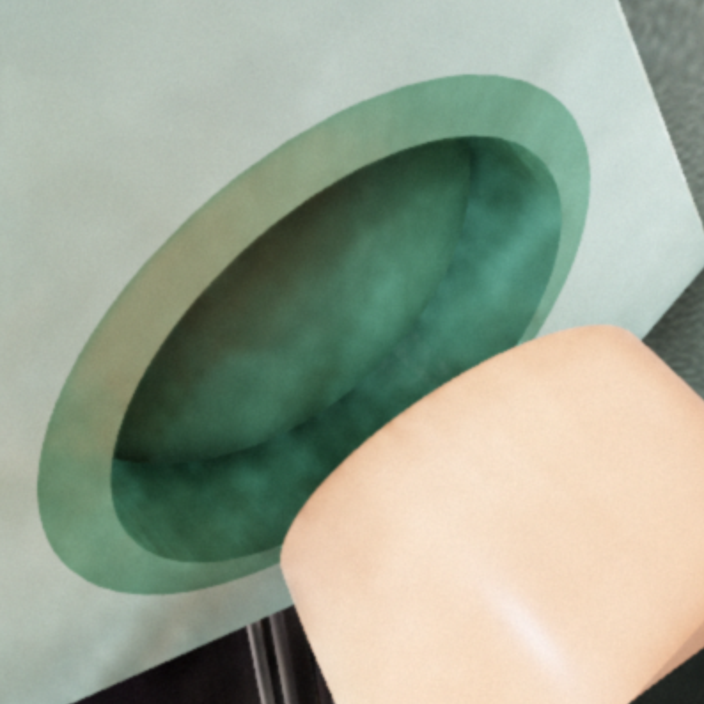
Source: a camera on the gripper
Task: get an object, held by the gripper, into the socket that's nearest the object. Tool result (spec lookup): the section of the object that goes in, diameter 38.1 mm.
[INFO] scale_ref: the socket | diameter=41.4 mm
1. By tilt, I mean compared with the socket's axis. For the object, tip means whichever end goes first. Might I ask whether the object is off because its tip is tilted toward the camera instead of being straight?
No
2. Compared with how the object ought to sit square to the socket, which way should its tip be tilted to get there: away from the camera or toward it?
Toward it
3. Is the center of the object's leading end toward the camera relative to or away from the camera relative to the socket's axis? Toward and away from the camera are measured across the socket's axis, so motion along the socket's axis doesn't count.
Away
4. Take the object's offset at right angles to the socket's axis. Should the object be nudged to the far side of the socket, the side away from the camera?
No
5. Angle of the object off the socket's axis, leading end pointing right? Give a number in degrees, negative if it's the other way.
10
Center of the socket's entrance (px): (383, 380)
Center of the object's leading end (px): (472, 463)
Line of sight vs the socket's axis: 64°
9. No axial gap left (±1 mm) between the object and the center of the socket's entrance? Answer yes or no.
No
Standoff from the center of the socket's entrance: 8 mm
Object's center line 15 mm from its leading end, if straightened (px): (594, 586)
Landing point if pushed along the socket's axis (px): (412, 403)
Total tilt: 10°
